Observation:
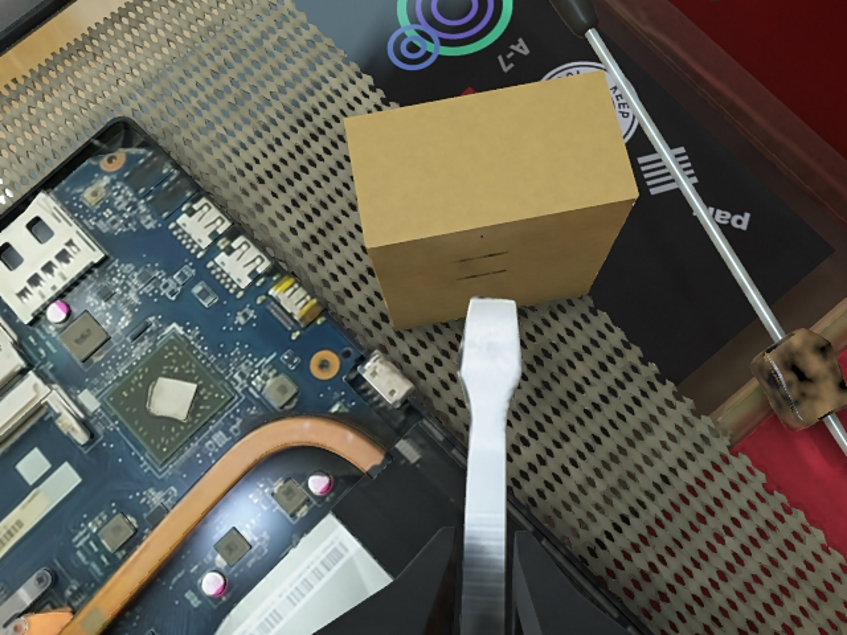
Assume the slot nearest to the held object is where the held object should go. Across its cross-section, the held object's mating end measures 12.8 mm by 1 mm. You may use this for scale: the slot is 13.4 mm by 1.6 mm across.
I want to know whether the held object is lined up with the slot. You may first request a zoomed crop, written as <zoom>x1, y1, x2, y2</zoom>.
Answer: <zoom>360, 180, 680, 500</zoom>
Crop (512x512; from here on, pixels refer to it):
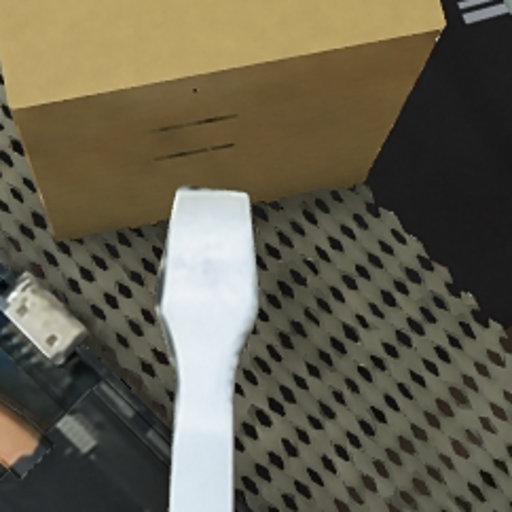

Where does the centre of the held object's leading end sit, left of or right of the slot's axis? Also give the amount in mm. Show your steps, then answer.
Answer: Leading end at (211, 185), slot at (192, 123)
Gap along the axis ≈ 10.6 mm
Pushed straight in, it lands at (196, 114)
Its miss has a component of 5.8 px right
Scale that way ≈ 7.14 px/mm
Offset = 5.8 / 7.14 = 0.8 mm
So: 0.8 mm right

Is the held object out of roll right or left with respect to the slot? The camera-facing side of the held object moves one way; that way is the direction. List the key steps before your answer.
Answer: Across its leading end, its midline runs from (176, 186) to (248, 184)
Matched to the slot, that would run from (175, 184) to (248, 186)
So it's rolled about 9° left
So: left

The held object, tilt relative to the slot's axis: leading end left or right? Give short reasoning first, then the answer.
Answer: Leading end at (211, 185)
30 mm back along its center line: (206, 405)
If it were straight, that would be at (258, 401)
The difference has a component of 52.0 px left
At about 7.71 px/mm, that's 52.0 / 7.71 = 6.7 mm
Its back end leans asin(6.7 / 30) = 13° that way, so its leading end points right
So: right

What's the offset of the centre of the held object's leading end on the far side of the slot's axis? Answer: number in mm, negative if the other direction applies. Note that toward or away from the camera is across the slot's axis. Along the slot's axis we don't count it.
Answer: -3.6

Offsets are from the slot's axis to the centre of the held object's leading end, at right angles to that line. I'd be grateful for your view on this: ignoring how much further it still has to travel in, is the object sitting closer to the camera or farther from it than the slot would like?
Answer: closer
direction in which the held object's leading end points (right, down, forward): [0.05, -0.96, 0.27]
